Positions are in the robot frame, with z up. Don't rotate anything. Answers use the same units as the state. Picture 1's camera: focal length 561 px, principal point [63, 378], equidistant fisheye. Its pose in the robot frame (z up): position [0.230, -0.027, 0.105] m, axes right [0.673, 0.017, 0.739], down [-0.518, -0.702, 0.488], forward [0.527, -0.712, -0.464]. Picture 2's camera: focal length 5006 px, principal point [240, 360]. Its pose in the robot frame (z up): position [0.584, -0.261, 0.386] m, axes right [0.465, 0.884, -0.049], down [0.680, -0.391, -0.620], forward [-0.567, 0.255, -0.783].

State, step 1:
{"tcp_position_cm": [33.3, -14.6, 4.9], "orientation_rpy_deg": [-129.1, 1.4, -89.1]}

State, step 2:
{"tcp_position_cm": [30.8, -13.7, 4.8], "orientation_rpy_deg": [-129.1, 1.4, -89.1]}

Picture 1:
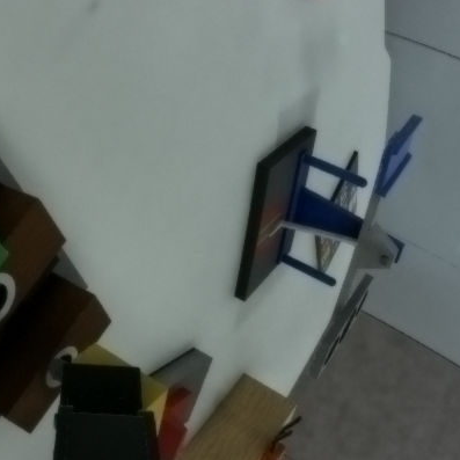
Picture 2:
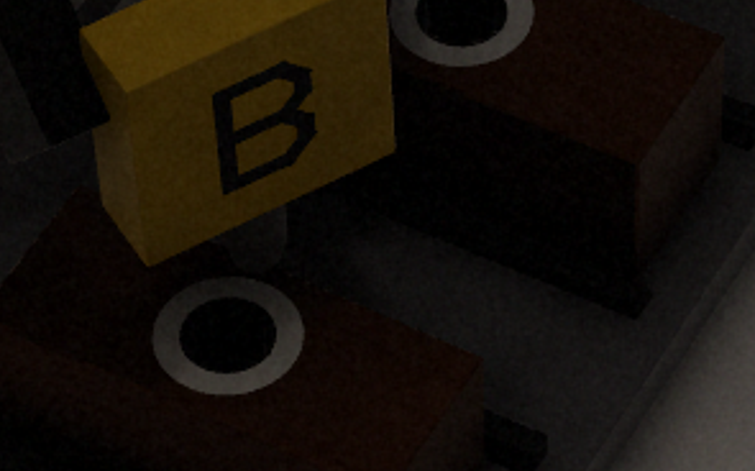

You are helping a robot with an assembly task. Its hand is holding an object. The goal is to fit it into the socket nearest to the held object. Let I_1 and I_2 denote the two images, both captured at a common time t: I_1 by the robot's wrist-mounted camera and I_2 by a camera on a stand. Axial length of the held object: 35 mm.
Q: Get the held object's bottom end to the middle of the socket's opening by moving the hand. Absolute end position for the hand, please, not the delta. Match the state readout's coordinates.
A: [31.4, -14.3, 4.6]
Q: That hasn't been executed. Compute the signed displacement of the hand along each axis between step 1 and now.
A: [-2.5, 0.9, -0.1]
